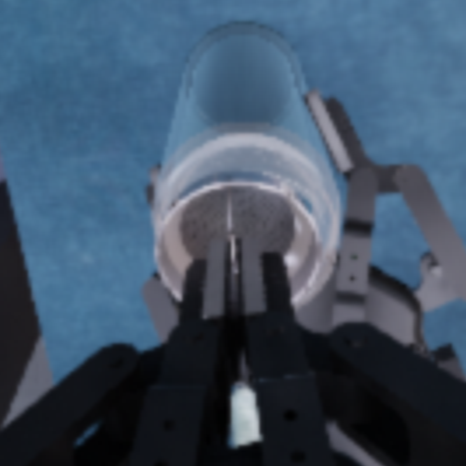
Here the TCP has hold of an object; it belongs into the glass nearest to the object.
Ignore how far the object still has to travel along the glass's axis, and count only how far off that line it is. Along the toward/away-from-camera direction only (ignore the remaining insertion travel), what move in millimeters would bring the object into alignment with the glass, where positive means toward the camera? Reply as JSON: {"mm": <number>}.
{"mm": -12.0}
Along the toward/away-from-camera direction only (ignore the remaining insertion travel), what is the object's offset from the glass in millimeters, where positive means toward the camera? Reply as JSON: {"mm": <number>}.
{"mm": 12.0}
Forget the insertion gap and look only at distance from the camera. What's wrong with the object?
Too close to the camera.
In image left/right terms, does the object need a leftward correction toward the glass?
No
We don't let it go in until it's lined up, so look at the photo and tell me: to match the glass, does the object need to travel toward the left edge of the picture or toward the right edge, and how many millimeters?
Toward the right edge, 3.0 mm
